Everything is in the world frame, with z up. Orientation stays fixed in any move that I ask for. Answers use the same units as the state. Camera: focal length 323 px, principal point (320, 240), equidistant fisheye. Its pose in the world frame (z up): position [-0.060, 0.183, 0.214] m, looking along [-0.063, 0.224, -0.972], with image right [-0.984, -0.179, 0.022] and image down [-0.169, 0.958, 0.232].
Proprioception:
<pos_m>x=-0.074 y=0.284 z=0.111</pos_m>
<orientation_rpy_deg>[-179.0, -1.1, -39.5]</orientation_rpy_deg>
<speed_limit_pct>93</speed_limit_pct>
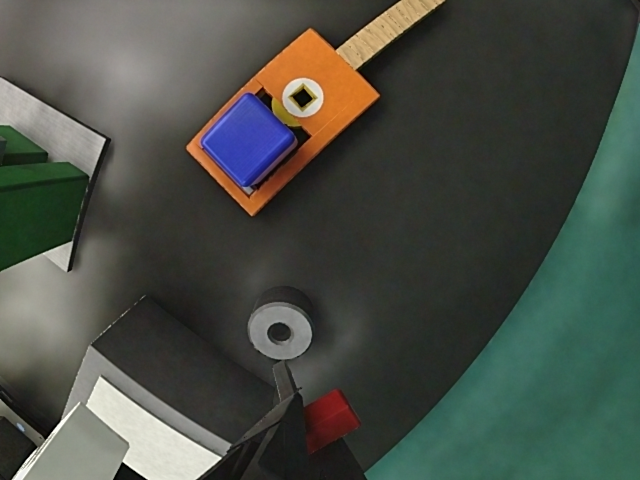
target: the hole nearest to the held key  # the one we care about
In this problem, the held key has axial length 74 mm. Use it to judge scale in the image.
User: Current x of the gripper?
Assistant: -0.074 m
